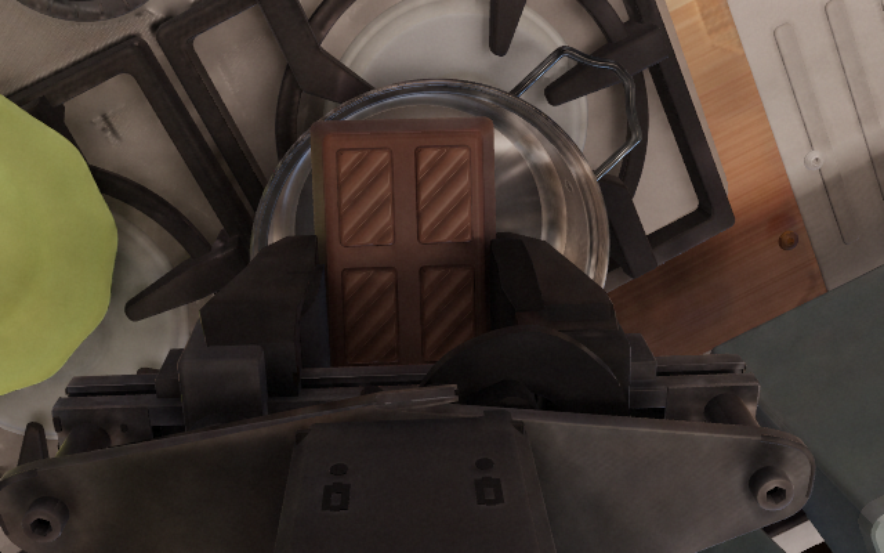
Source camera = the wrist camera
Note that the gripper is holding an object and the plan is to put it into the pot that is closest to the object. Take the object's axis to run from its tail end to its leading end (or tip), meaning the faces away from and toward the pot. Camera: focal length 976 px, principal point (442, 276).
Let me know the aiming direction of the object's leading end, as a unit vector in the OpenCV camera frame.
[-0.04, -0.13, 0.99]

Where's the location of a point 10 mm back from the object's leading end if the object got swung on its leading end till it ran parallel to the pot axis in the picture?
(413, 324)

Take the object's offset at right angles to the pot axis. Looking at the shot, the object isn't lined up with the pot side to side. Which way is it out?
Left

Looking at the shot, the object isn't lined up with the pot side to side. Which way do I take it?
Right

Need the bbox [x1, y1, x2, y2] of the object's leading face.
[310, 116, 500, 483]

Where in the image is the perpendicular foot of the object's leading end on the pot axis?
(487, 391)

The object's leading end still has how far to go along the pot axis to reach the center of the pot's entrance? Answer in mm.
79.0 mm

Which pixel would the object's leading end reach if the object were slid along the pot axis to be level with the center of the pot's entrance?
(376, 195)

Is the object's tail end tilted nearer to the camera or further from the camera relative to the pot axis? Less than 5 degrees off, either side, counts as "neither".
Nearer

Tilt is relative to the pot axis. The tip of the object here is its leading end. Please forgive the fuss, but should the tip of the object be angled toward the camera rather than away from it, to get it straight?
Yes

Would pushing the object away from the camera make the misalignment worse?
No

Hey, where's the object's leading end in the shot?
(407, 304)

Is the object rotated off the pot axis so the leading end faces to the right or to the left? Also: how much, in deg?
Right, 1 degree

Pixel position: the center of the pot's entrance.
(434, 262)
